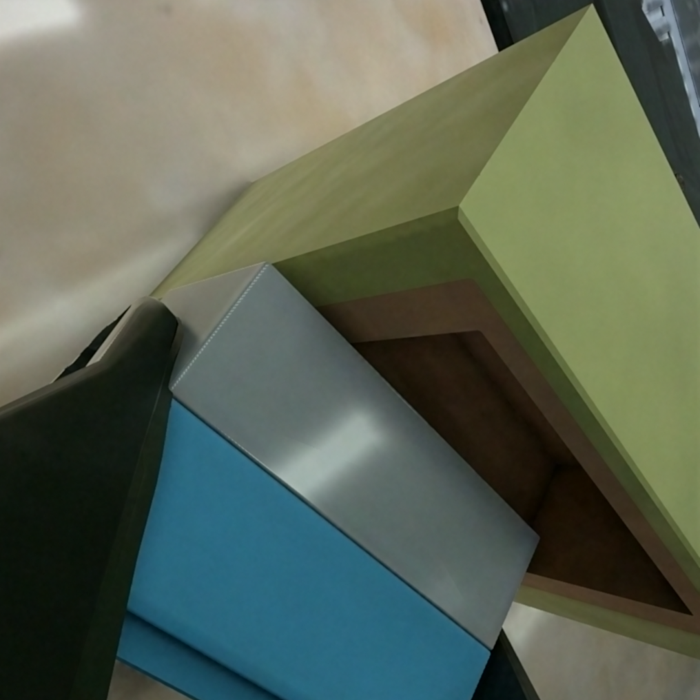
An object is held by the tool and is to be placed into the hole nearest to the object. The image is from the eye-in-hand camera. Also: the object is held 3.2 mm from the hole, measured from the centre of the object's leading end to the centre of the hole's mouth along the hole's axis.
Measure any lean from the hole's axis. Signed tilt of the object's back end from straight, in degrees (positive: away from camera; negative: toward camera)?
+3.6°
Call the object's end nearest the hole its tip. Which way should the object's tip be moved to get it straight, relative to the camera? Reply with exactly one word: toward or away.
away
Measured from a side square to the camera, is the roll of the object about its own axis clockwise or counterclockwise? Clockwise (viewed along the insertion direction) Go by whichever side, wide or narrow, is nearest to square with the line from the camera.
clockwise
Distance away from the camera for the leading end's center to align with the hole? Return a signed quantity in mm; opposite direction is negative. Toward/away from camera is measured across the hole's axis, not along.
+3.2
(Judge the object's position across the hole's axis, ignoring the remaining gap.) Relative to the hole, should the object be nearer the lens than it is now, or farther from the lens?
Farther
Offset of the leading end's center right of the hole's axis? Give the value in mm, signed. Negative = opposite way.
-24.7
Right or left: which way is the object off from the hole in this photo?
It's off to the left.
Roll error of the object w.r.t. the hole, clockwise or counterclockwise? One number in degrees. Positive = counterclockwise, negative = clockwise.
+0.8
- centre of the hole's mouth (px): (501, 483)
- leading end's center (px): (357, 414)
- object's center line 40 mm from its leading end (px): (209, 657)
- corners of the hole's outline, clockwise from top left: (304, 347), (480, 329), (694, 616), (512, 568)
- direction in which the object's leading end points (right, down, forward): [0.50, -0.77, 0.39]
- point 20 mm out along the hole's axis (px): (446, 599)
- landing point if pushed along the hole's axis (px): (367, 399)
